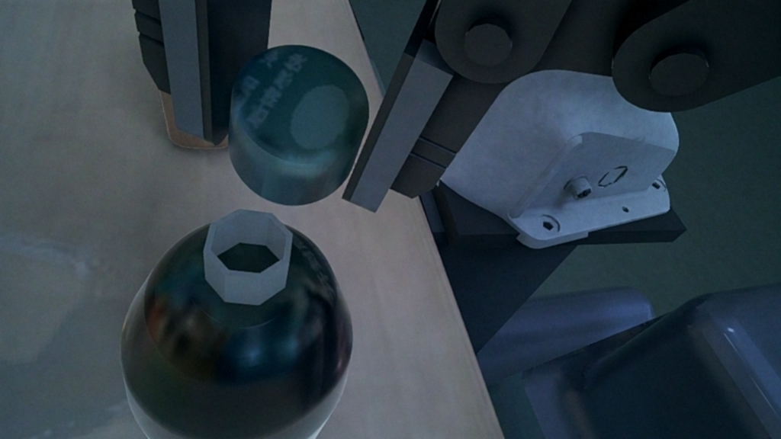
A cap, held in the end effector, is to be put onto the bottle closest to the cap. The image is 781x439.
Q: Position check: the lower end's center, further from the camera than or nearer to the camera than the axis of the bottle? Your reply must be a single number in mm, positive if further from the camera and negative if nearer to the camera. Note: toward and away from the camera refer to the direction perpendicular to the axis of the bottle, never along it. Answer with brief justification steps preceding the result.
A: Lower end at (293, 149), bottle at (249, 242)
Gap along the axis ≈ 28.1 mm
Pushed straight on, it lands at (281, 236)
Its miss has a component of 8.3 px further from the camera
Scale that way ≈ 3.55 px/mm
Offset = 8.3 / 3.55 = 2.3 mm
Final answer: 2.3

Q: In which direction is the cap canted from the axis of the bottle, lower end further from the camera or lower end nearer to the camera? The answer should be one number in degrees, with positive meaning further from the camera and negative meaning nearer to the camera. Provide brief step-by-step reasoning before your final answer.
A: Lower end at (293, 149)
10 mm back along its center line: (299, 119)
If it were straight, that would be at (299, 108)
The difference has a component of 9.7 px nearer to the camera
At about 3.79 px/mm, that's 9.7 / 3.79 = 2.6 mm
Its tail end leans asin(2.6 / 10) = 15° that way, so its lower end points further from the camera
Final answer: 15
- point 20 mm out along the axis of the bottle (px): (252, 183)
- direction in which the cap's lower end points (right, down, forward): [-0.27, 0.39, 0.88]
